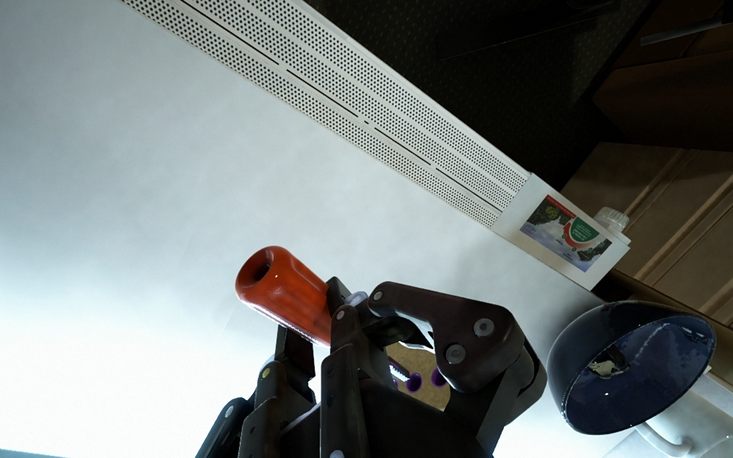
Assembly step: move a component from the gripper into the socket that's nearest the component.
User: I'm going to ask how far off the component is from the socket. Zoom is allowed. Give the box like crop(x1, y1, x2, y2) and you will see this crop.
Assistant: crop(360, 330, 460, 430)
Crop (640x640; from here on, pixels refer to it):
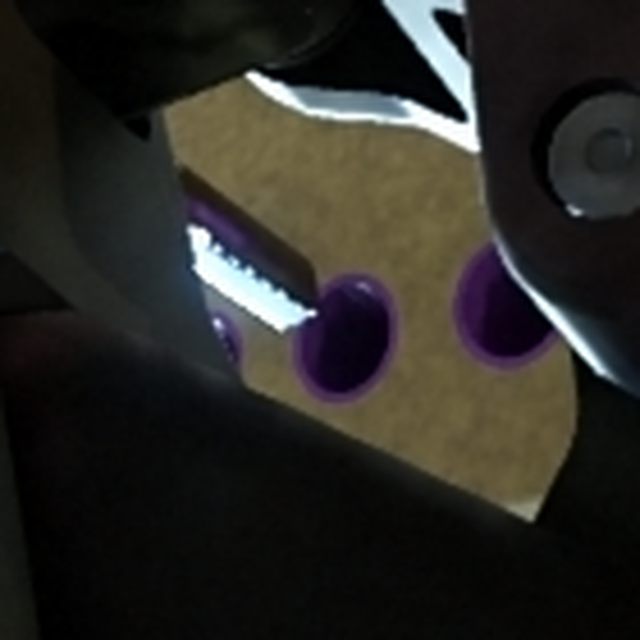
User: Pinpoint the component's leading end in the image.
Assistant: (316, 309)
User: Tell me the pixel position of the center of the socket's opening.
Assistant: (345, 336)
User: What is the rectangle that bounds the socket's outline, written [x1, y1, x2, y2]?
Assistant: [301, 283, 390, 392]
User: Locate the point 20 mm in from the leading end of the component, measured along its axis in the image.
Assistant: (261, 270)
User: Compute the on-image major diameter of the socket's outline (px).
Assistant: 113
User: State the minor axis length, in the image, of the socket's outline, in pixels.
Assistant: 85
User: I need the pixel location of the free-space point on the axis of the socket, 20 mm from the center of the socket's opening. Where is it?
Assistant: (264, 268)
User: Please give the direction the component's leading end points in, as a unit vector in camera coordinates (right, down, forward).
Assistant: [0.47, 0.61, 0.63]
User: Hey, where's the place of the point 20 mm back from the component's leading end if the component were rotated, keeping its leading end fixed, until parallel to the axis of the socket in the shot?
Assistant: (234, 240)
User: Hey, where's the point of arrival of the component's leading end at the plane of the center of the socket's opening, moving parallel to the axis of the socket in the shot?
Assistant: (342, 331)
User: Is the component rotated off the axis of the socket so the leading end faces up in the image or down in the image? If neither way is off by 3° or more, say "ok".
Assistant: ok
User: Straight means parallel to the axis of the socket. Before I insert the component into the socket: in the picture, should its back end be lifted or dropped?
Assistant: Lifted
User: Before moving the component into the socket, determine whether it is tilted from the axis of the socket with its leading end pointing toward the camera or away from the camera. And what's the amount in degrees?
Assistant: 17° away
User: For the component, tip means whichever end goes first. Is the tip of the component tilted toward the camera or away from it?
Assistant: away
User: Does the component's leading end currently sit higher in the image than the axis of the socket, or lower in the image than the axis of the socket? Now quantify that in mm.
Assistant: 0 mm
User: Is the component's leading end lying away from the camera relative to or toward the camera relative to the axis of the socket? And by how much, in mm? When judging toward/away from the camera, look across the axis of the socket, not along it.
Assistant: 1 mm away
